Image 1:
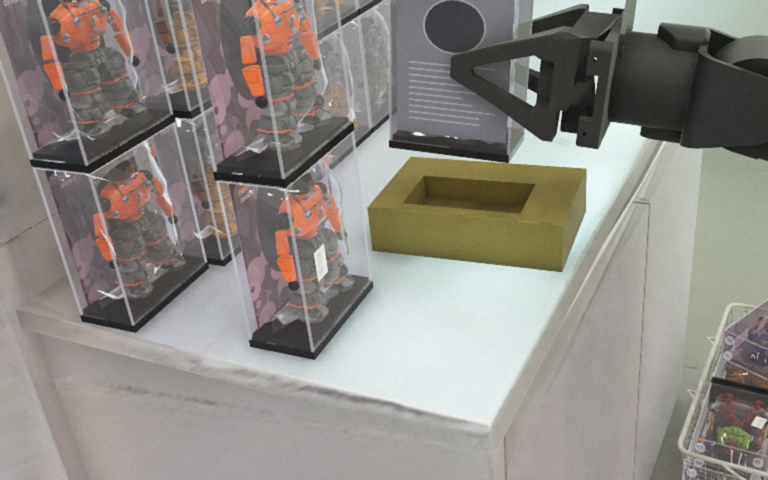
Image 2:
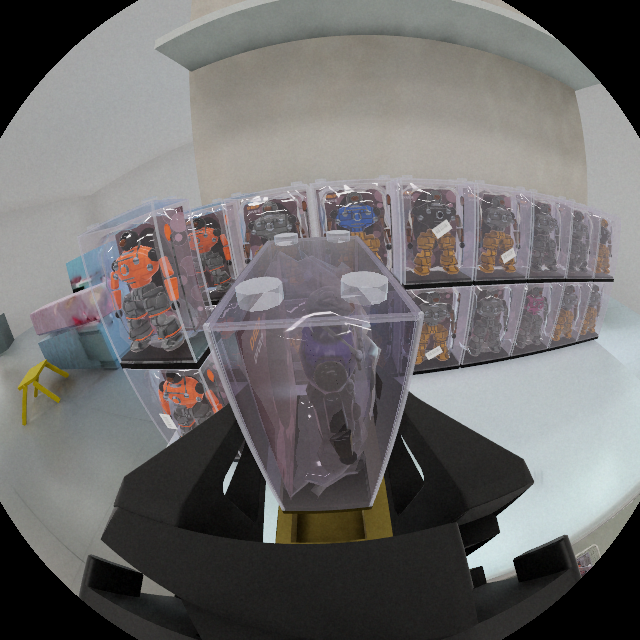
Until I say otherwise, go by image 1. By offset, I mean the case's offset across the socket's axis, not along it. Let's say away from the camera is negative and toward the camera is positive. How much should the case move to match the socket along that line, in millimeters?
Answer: +4 mm

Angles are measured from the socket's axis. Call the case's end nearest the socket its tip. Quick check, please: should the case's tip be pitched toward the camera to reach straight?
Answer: No

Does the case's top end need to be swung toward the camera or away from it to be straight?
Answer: The top end needs to be swung toward the camera.

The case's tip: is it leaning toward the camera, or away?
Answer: toward

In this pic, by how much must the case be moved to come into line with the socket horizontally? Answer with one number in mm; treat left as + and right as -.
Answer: -7 mm

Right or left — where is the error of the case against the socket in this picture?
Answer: Left

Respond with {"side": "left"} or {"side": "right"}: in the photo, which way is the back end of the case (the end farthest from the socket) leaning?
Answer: {"side": "right"}
